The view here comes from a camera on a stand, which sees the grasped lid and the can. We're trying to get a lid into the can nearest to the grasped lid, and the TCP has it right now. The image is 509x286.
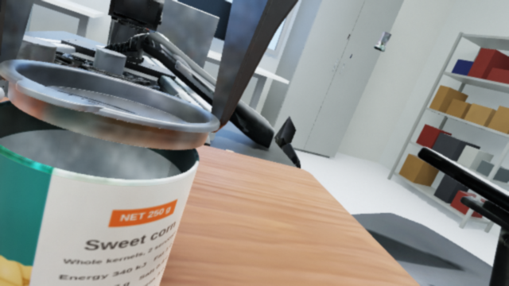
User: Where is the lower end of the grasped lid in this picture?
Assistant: (118, 116)
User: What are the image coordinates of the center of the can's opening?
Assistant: (105, 133)
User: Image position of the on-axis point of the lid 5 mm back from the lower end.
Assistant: (121, 102)
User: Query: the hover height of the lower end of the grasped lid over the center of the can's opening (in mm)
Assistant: 5
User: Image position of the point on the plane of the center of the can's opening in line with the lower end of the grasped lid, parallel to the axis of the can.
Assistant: (114, 131)
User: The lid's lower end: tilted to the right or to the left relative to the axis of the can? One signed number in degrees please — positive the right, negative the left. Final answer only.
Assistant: -0.5
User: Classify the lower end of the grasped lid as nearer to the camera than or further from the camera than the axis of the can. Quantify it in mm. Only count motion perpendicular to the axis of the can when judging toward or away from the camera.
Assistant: 3 mm further
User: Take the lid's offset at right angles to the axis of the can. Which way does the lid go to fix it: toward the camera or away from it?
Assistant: Toward the camera, 3 mm.
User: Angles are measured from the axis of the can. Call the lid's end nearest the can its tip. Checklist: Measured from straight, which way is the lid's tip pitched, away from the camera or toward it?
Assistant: The tip is pitched 4.4° toward the camera.
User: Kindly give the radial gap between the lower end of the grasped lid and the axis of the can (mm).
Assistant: 4
